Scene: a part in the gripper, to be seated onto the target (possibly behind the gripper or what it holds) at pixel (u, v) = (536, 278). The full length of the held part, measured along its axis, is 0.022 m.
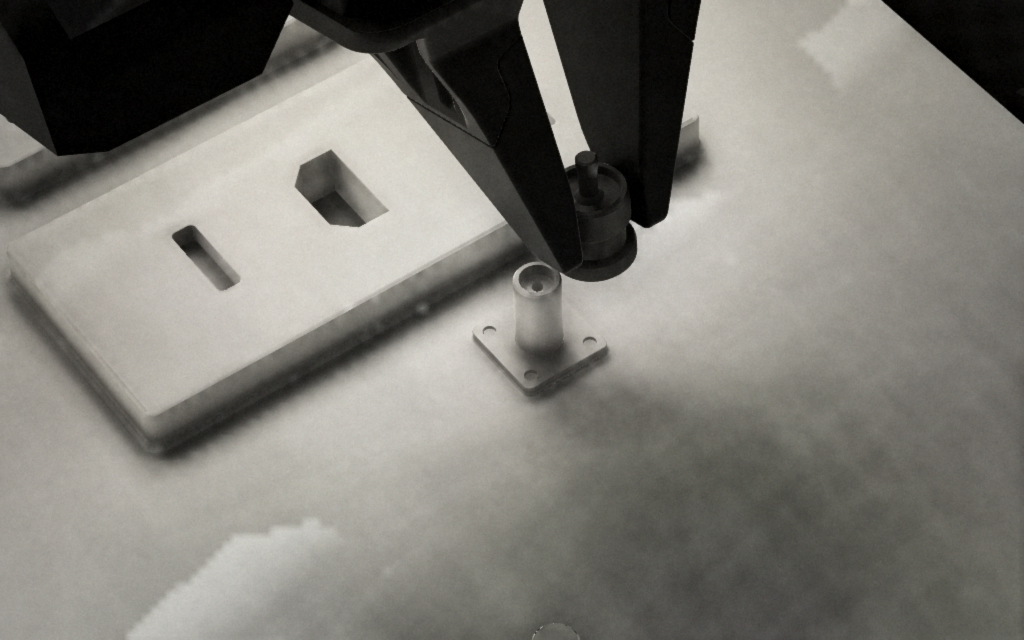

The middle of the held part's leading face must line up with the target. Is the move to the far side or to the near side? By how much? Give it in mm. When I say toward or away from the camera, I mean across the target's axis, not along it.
3 mm to the near side
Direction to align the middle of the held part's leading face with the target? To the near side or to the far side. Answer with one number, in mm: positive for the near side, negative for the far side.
+3
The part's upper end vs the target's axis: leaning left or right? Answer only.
Left
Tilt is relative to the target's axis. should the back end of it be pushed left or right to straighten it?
right
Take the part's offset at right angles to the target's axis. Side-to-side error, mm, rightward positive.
10 mm
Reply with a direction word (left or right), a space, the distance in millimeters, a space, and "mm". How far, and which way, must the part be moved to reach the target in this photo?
left 10 mm
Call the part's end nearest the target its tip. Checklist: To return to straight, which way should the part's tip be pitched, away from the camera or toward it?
The tip should be pitched 3° away from the camera.
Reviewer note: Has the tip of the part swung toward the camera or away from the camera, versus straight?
The tip has swung 3° toward the camera.
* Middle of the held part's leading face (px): (593,252)
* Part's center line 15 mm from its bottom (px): (588,188)
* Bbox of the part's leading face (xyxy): [550, 221, 637, 283]
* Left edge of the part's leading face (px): (550,255)
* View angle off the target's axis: 41°
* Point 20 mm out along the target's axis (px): (533,198)
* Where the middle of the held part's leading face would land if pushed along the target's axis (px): (594,262)
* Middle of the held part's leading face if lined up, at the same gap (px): (536,268)
